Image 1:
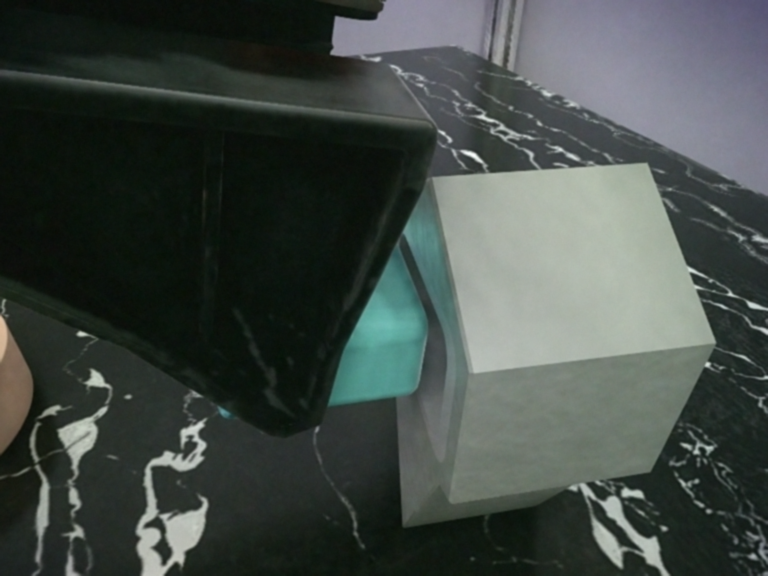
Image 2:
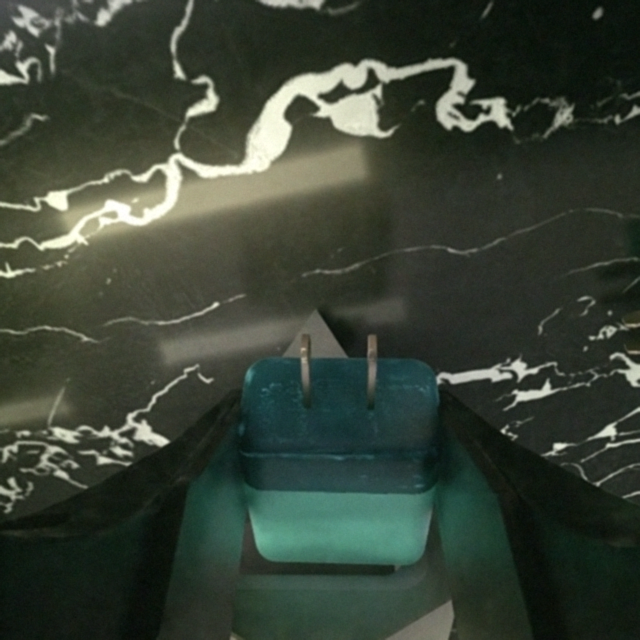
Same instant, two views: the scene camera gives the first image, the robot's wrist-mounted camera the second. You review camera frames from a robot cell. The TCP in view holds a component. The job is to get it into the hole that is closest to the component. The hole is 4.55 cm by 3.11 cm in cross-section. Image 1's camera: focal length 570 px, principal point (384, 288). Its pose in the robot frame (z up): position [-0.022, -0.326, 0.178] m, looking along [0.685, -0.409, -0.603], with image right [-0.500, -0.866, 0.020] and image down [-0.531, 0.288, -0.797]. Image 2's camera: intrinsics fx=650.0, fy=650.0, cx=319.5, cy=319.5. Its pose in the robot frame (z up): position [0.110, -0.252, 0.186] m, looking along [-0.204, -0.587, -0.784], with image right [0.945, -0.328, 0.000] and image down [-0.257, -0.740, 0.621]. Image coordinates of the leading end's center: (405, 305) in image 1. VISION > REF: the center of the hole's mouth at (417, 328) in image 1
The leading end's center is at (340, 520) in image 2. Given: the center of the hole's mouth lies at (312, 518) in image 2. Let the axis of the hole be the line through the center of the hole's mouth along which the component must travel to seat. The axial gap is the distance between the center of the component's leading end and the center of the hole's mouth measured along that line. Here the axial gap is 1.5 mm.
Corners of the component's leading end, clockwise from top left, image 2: (268, 477), (415, 480), (422, 568), (257, 563)
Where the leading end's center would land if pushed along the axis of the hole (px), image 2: (340, 523)
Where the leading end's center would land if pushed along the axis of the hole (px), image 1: (411, 304)

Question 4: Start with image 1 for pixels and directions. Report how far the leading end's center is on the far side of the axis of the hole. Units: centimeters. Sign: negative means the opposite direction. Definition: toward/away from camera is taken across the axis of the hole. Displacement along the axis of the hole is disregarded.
0.44

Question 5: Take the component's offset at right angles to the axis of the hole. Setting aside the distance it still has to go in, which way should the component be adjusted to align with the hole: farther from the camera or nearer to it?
Nearer
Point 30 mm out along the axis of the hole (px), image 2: (311, 438)
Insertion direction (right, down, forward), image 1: [0.98, -0.10, 0.16]

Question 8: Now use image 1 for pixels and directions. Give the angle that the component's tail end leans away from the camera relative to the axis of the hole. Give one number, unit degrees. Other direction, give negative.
-3.0

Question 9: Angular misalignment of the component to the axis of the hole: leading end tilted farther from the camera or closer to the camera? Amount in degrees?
3.0° farther

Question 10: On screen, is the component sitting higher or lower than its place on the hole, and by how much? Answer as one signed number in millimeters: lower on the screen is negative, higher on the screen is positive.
+6.0 mm

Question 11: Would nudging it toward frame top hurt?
Yes
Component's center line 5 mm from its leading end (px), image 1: (385, 307)

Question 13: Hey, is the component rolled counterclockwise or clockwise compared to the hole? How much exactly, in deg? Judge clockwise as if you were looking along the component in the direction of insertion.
2.4° clockwise

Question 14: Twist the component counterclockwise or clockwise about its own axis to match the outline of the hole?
Counterclockwise
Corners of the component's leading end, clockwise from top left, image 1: (391, 220), (433, 322), (419, 398), (384, 293)
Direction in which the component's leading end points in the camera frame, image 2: [0.03, 0.75, 0.66]
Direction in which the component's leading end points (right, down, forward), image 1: [0.97, -0.08, 0.21]
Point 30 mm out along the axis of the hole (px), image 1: (290, 342)
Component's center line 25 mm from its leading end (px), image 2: (340, 459)
